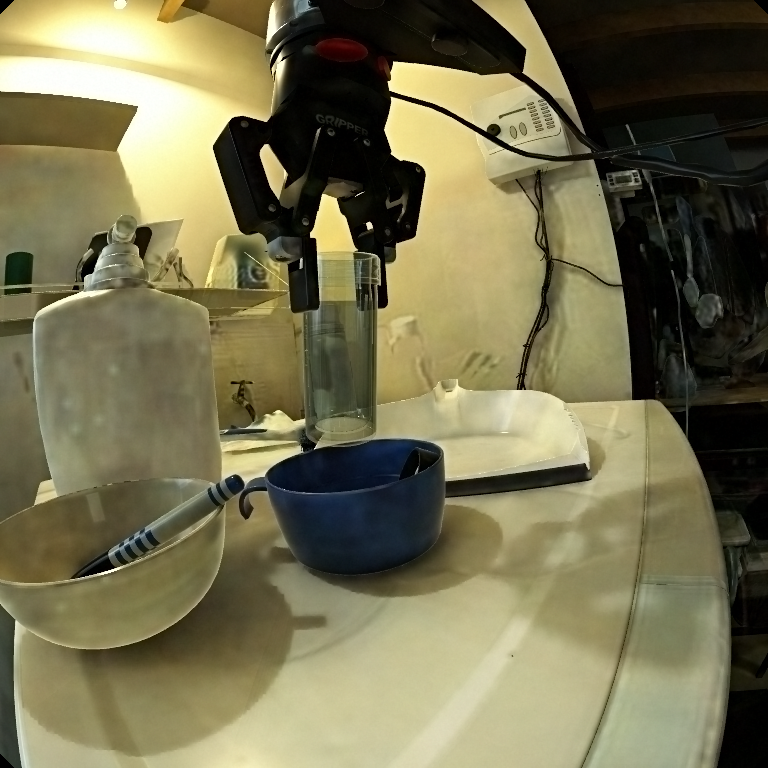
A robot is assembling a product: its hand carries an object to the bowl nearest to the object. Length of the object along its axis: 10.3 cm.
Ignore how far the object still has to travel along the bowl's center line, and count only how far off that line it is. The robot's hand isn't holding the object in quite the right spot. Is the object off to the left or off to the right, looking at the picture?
It's off to the left.
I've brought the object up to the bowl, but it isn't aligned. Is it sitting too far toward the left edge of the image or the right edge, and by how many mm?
The left edge, 4.6 mm
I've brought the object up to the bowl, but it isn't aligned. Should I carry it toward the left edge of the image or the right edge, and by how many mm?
The right edge, 4.6 mm
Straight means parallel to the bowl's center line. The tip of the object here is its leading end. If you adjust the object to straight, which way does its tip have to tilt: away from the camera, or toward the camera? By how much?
Toward the camera, 10 degrees
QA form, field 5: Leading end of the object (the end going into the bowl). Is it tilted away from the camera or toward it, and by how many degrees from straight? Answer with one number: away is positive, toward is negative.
10°
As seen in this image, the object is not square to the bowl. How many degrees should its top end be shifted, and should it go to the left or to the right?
7 degrees, to the left
